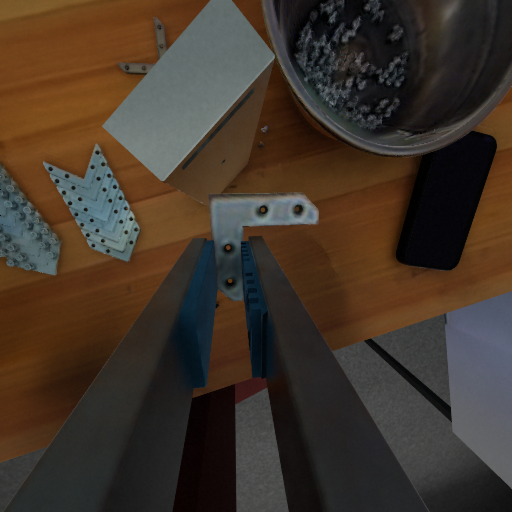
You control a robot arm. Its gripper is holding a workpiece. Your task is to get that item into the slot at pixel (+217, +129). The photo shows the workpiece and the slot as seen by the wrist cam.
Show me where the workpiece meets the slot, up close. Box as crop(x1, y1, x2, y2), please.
crop(30, 0, 300, 270)
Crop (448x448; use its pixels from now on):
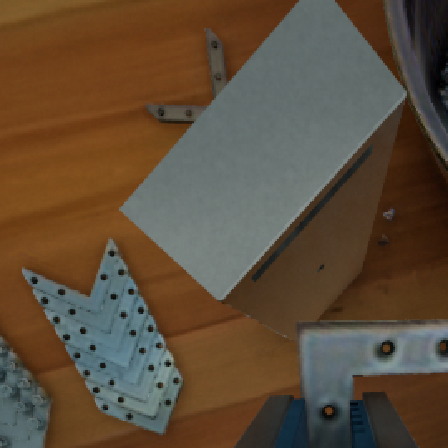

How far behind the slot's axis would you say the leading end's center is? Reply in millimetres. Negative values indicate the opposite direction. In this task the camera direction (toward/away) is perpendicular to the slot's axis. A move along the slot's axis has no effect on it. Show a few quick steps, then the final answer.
Leading end at x=295, y=322, slot at x=311, y=215
Gap along the axis ≈ 13.7 mm
Pushed straight in, it lands at x=249, y=277
Its miss has a component of 8.1 px toward the viewer
Scale that way ≈ 1.58 px/mm
Offset = 8.1 / 1.58 = 5.1 mm
So: -5.1

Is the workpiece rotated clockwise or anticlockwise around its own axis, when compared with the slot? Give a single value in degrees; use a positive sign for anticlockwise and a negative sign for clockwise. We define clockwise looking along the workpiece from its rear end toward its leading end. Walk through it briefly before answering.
Across its leading end, its midline runs from x=291, y=326 to x=300, y=317
Matched to the slot, that would run from x=291, y=326 to x=300, y=317
So it's rolled about 0°
So: 0

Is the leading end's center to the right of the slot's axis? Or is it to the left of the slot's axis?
left

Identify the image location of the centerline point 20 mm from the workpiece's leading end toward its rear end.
x=357, y=380

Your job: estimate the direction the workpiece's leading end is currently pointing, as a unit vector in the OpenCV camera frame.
[-0.72, -0.66, -0.21]

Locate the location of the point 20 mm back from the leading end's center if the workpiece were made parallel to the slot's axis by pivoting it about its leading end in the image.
x=356, y=380
